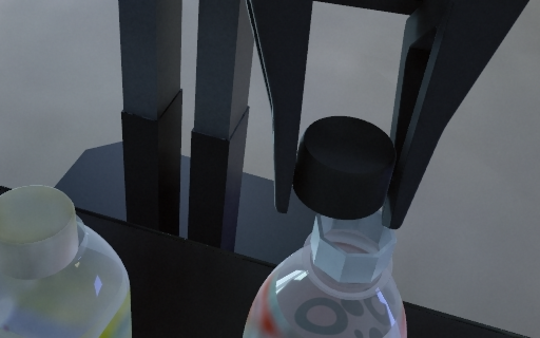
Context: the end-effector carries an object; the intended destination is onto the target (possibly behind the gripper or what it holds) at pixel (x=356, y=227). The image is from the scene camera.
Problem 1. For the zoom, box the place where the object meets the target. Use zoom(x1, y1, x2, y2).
zoom(230, 70, 490, 330)
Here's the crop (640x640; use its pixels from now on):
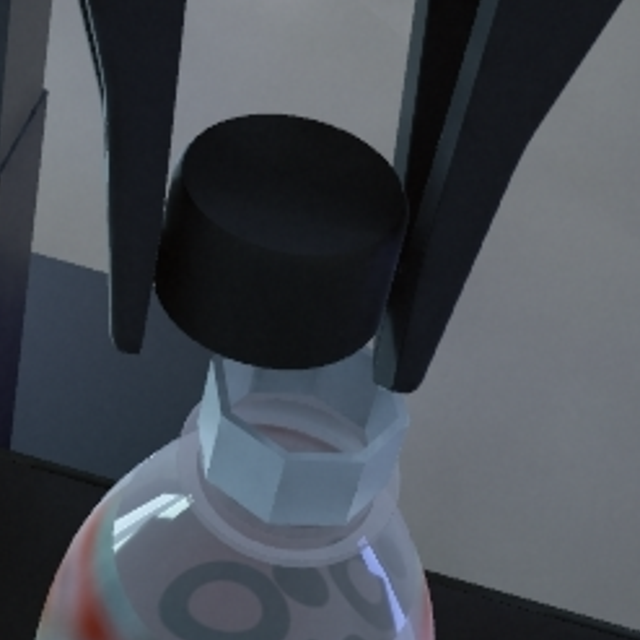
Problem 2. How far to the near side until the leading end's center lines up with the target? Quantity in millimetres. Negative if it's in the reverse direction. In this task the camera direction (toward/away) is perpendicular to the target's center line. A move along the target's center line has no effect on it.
0.3
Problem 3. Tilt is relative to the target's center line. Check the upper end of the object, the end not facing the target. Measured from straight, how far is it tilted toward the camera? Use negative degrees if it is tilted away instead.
-4°
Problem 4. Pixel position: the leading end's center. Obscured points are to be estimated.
[268, 284]
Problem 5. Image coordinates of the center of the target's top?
[311, 388]
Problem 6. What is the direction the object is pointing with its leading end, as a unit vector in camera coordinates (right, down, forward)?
[-0.12, 0.79, 0.60]
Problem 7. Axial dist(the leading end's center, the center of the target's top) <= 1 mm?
no
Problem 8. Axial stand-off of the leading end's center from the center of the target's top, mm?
15.6 mm
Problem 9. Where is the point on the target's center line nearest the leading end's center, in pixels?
[334, 303]
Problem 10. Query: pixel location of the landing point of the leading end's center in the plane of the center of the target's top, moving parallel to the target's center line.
[248, 369]
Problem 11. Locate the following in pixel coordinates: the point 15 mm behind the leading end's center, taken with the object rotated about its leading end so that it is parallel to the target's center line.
[290, 194]
